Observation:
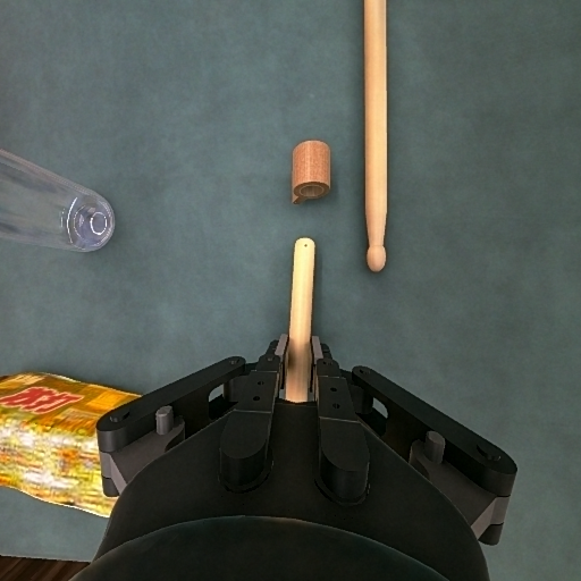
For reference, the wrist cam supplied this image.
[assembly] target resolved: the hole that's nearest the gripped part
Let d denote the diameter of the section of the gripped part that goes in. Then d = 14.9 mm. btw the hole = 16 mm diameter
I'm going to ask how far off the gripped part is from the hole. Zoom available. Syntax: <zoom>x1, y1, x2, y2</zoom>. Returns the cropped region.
<zoom>230, 170, 390, 330</zoom>
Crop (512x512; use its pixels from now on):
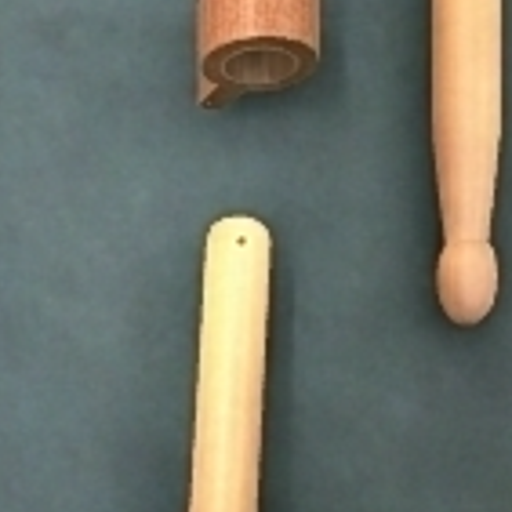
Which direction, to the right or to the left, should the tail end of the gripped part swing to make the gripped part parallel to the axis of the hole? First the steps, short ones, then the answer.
Leading end at (239, 219)
50 mm back along its center line: (227, 431)
If it were straight, that would be at (240, 430)
The difference has a component of 12.3 px to the left
At about 4.27 px/mm, that's 12.3 / 4.27 = 2.9 mm
Its tail end leans asin(2.9 / 50) = 3° that way, so its leading end points to the right
=> Right
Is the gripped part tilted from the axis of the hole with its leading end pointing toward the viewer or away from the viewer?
Away
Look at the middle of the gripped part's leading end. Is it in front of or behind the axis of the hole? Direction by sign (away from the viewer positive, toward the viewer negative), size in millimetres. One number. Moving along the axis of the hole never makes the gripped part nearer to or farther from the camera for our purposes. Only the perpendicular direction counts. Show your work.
Leading end at (239, 219), hole at (259, 66)
Gap along the axis ≈ 32.9 mm
Pushed straight in, it lands at (239, 79)
Its miss has a component of 12.1 px away from the viewer
Scale that way ≈ 2.01 px/mm
Offset = 12.1 / 2.01 = 6.0 mm
=> 6.0
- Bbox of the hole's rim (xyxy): [224, 48, 295, 82]
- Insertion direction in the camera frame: [-0.01, -1.00, -0.02]
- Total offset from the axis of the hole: 7.6 mm
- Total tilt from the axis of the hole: 7°
